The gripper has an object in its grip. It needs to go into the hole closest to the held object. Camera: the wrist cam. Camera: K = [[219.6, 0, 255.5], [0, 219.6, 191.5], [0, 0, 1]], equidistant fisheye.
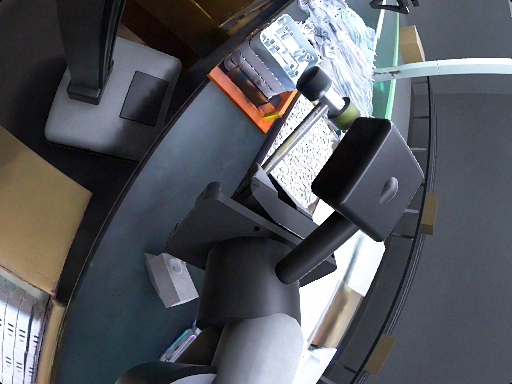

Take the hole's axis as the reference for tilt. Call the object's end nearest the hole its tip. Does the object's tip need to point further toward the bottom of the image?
No

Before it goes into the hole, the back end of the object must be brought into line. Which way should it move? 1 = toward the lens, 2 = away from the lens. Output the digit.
2
